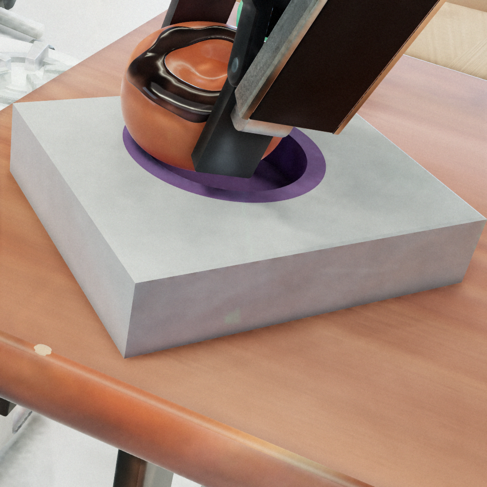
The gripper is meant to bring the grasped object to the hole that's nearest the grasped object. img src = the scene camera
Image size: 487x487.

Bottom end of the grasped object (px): (204, 119)
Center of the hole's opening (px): (225, 146)
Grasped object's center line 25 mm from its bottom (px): (210, 64)
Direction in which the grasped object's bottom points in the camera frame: [-0.12, 0.66, 0.75]
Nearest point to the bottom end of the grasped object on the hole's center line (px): (229, 126)
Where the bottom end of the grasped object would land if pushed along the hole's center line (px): (200, 139)

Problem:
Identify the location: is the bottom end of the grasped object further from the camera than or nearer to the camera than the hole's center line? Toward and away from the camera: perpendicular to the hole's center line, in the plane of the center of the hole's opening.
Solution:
Further

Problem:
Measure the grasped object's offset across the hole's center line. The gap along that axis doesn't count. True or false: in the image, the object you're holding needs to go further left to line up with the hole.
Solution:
False

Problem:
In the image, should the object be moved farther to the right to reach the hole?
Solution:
Yes

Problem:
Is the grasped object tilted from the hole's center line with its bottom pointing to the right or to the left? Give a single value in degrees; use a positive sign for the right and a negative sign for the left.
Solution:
3

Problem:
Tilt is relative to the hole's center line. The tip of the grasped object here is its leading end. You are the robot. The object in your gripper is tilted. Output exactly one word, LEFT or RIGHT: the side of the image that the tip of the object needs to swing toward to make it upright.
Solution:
LEFT

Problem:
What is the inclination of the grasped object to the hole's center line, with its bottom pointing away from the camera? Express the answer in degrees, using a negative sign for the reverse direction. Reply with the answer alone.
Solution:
15

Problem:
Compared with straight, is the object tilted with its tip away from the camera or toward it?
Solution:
It's tilted with its tip away from the camera.
